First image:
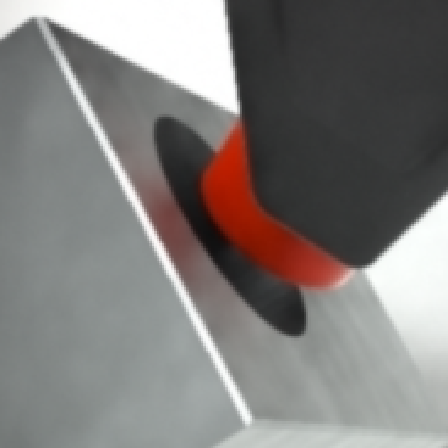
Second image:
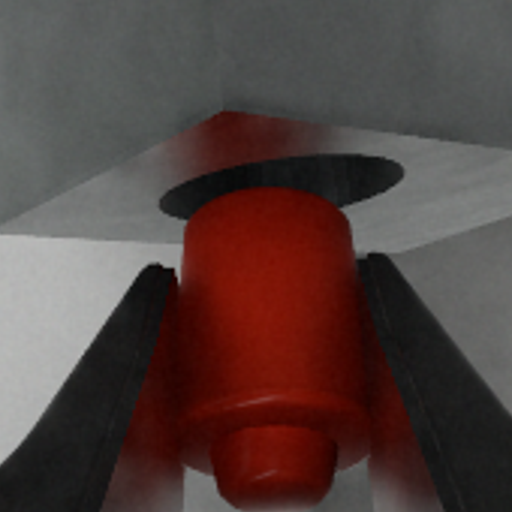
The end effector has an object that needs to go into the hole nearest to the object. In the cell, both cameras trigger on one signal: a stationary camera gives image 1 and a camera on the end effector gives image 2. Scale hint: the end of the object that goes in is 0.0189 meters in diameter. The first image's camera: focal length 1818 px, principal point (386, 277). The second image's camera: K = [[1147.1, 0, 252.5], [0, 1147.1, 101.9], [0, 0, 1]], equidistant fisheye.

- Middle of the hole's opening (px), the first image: (232, 225)
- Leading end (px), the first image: (274, 227)
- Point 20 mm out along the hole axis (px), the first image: (406, 115)
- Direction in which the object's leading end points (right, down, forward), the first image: [-0.58, 0.69, 0.43]
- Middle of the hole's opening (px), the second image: (282, 191)
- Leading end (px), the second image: (267, 233)
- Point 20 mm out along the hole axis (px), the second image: (309, 389)
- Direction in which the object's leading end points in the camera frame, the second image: [-0.02, -0.77, 0.64]
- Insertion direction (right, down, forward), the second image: [-0.13, -0.94, 0.32]
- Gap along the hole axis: 4 mm
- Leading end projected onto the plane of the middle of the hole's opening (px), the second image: (262, 198)
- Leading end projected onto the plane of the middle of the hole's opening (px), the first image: (242, 248)

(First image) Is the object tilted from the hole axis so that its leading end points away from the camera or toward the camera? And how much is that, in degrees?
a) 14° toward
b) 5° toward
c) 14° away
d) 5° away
c

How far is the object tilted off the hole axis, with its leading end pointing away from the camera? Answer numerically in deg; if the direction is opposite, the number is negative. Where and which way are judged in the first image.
14

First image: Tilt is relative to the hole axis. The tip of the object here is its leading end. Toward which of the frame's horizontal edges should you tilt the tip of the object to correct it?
Toward the top edge

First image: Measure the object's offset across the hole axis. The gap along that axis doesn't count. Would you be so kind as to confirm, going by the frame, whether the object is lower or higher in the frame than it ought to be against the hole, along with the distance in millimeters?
Lower, 2 mm

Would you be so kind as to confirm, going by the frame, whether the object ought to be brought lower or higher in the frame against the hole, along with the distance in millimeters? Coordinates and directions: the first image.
Higher, 2 mm

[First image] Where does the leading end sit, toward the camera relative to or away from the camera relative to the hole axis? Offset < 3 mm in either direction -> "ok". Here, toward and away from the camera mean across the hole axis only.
ok

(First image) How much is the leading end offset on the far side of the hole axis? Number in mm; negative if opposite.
-1

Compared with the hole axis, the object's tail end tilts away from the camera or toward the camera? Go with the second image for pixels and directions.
Toward

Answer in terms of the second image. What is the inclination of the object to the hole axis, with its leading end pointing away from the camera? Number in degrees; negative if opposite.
22
